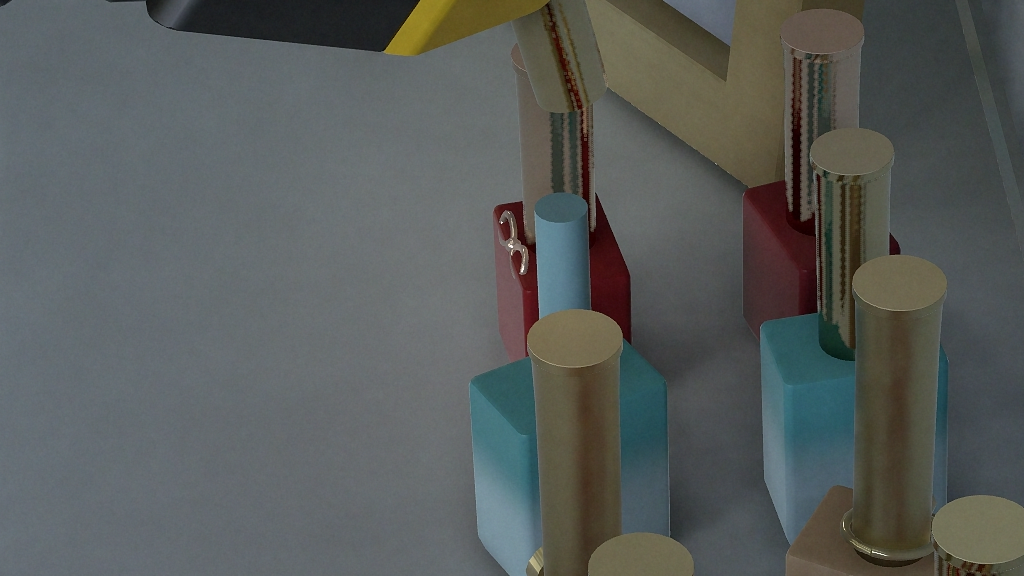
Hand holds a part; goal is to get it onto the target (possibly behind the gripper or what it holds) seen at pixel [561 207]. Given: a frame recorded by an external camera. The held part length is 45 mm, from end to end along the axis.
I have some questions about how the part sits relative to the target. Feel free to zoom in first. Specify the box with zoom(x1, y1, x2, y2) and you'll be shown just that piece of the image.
zoom(450, 0, 800, 350)
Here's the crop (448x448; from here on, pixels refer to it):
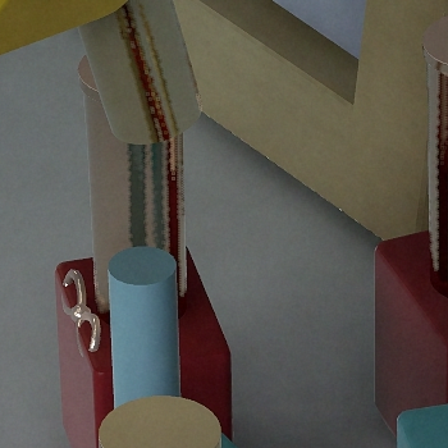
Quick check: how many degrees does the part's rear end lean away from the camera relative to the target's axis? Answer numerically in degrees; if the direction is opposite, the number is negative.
-1
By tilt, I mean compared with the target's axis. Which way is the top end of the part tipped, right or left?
It's tipped left.
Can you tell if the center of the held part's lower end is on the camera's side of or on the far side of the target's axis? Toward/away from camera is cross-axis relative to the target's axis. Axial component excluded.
camera's side
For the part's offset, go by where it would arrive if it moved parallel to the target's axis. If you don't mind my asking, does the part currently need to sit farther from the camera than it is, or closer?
farther
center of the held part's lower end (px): [156, 115]
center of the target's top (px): [142, 265]
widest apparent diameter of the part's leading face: 95 px
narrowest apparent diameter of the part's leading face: 52 px
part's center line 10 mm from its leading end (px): [137, 54]
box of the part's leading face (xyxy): [110, 87, 202, 144]
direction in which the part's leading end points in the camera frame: [0.26, 0.77, 0.59]
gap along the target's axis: 27 mm
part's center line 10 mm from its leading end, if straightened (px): [154, 51]
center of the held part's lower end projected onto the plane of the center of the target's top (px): [162, 285]
